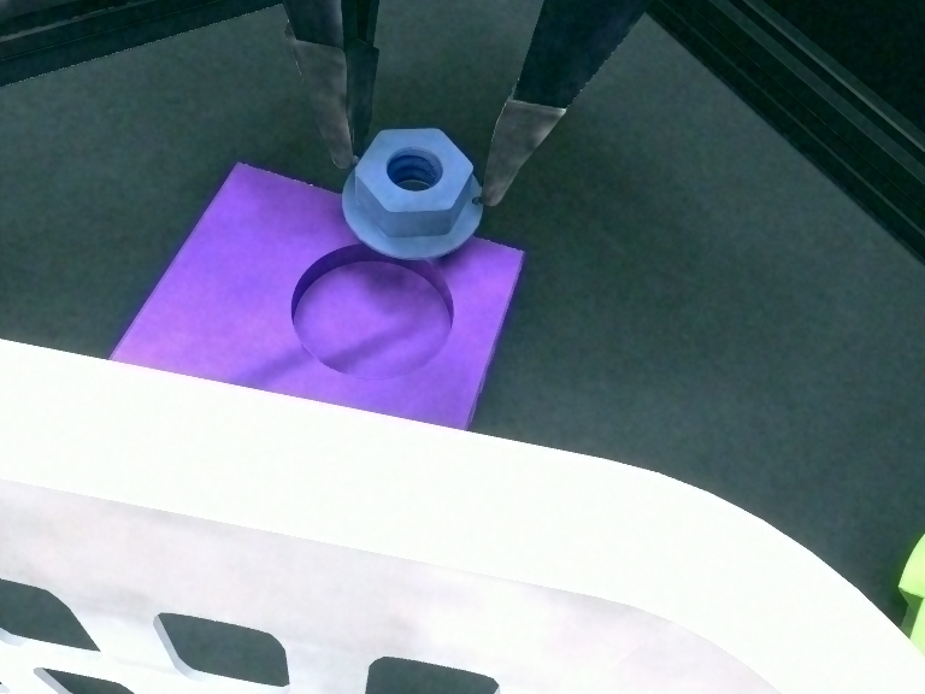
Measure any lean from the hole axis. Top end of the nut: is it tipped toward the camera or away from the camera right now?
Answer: toward
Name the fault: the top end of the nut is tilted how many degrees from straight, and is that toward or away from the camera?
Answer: 3 degrees toward the camera
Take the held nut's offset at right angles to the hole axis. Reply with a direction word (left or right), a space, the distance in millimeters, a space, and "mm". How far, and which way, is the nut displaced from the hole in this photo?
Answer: right 8.0 mm
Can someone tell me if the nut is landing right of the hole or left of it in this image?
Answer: It's landing right of it.
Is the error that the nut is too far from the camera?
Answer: Yes
